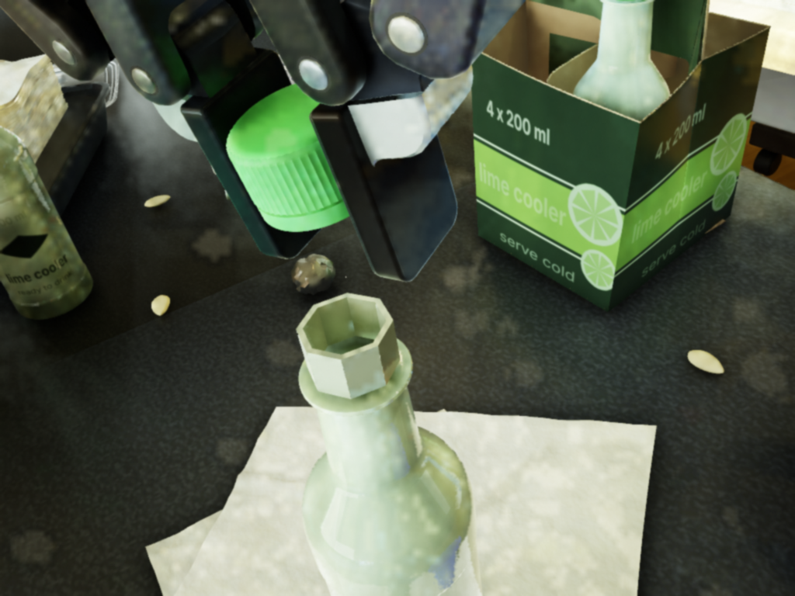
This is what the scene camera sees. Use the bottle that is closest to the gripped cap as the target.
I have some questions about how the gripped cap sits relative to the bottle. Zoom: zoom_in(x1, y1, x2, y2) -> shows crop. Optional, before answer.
zoom_in(170, 10, 600, 440)
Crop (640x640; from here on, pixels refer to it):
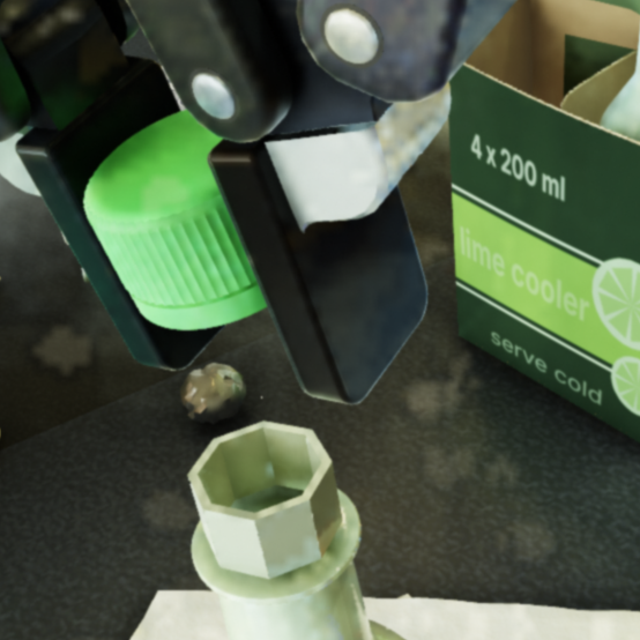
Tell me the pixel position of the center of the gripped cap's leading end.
(231, 261)
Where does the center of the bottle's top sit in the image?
(258, 468)
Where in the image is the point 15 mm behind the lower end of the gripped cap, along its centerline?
(183, 160)
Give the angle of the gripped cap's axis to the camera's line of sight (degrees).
60°
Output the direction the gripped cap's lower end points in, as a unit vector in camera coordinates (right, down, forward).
[0.31, 0.69, 0.65]
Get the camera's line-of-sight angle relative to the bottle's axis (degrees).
48°
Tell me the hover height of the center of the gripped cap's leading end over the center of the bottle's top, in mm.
34 mm
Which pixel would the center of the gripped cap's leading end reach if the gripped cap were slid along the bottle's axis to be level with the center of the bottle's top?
(273, 459)
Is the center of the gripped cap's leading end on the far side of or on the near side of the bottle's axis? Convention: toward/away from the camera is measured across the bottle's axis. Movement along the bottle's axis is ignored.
far side
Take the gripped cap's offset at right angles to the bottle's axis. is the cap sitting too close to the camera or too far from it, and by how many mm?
too far from the camera, 1 mm
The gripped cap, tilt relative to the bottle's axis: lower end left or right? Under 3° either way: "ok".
right
